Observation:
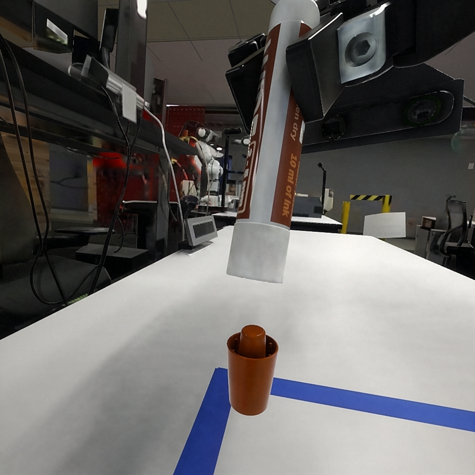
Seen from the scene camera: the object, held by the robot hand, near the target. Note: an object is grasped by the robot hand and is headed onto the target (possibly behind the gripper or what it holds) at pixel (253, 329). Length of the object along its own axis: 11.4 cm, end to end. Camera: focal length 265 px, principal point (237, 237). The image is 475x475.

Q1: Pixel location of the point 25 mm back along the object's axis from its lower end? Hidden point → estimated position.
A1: (266, 201)
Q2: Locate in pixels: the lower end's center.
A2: (254, 278)
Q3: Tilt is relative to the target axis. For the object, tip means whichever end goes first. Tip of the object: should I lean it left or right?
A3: Right.
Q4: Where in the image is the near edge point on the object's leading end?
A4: (254, 280)
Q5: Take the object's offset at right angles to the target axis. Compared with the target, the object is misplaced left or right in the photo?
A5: Left
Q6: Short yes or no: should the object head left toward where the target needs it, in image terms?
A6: No
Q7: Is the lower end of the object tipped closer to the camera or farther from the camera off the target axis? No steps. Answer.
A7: Closer
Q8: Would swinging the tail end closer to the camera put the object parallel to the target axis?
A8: Yes
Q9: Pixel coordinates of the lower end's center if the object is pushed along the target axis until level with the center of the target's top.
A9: (249, 343)
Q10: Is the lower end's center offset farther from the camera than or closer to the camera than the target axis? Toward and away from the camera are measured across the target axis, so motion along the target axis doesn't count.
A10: Closer
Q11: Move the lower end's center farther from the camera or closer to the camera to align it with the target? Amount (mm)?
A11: 9.5 mm farther
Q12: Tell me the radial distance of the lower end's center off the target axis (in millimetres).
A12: 9.5
